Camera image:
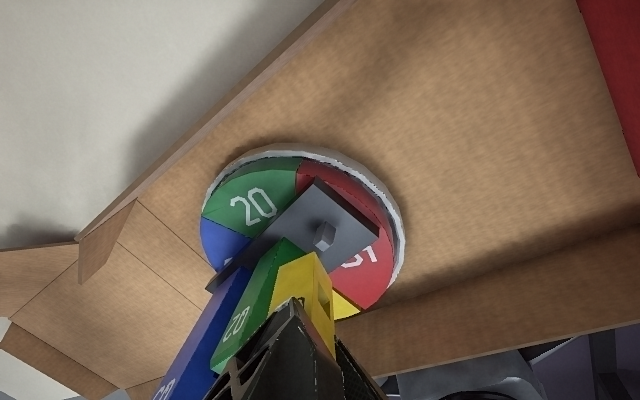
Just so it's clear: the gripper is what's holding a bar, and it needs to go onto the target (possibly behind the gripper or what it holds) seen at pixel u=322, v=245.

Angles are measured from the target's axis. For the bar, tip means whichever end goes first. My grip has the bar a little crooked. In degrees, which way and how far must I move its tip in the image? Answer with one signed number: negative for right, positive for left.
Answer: -6.8°

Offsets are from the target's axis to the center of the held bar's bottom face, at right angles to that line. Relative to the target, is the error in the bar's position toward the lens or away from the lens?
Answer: Toward the lens

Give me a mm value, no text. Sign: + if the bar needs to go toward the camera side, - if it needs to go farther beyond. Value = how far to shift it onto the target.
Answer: -6.6

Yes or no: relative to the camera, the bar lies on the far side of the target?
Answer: No

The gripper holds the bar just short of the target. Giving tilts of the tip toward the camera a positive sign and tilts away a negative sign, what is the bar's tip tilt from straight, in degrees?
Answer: -15.5°

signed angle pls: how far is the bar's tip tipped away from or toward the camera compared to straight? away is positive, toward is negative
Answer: +15.5°

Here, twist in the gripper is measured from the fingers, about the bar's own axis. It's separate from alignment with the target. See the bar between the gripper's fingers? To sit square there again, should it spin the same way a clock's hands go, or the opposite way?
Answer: It should spin the opposite way to a clock's hands, by 13.3°.

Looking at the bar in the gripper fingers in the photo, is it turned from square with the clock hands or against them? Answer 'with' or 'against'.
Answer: with

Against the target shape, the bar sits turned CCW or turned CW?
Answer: CW

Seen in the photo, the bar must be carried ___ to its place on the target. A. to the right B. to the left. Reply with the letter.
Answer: A
